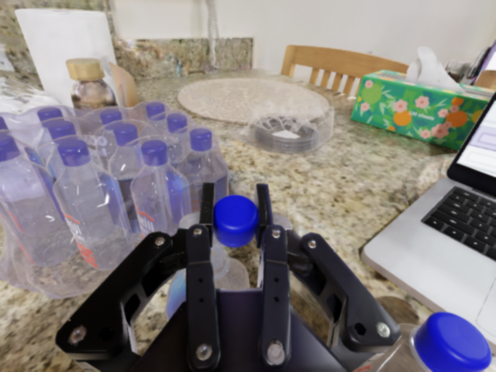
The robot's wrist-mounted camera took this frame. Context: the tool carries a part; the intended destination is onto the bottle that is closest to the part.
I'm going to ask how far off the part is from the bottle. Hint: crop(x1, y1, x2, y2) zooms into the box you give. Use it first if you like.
crop(130, 130, 290, 290)
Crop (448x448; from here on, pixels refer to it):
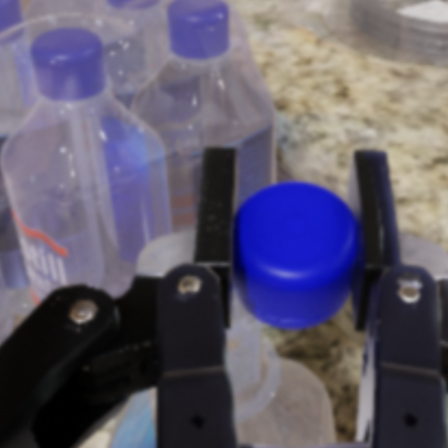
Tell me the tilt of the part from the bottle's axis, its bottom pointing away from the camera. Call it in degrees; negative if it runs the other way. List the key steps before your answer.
Bottom at (292, 275)
20 mm back along its center line: (295, 226)
If it were straight, that would be at (295, 210)
The difference has a component of 13.9 px towards the camera
At about 2.88 px/mm, that's 13.9 / 2.88 = 4.8 mm
Its back end leans asin(4.8 / 20) = 14° that way, so its bottom points away from the camera
=> 14
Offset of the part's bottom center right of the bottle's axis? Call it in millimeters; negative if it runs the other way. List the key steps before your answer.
Bottom at (292, 275), bottle at (215, 320)
Gap along the axis ≈ 12.7 mm
Pushed straight on, it lands at (291, 311)
Its miss has a component of 76.3 px right
Scale that way ≈ 4.04 px/mm
Offset = 76.3 / 4.04 = 18.9 mm
=> 18.9
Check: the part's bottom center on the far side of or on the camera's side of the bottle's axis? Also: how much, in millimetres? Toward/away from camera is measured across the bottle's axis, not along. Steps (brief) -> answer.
Bottom at (292, 275), bottle at (215, 320)
Gap along the axis ≈ 12.7 mm
Pushed straight on, it lands at (291, 311)
Its miss has a component of 6.7 px away from the camera
Scale that way ≈ 3.02 px/mm
Offset = 6.7 / 3.02 = 2.2 mm
=> Far side, 2.2 mm
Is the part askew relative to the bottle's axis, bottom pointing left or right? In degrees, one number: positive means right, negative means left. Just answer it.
1
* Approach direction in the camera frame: [-0.06, 0.82, 0.57]
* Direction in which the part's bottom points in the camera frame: [-0.07, 0.66, 0.75]
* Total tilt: 14°
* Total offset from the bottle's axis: 19.0 mm
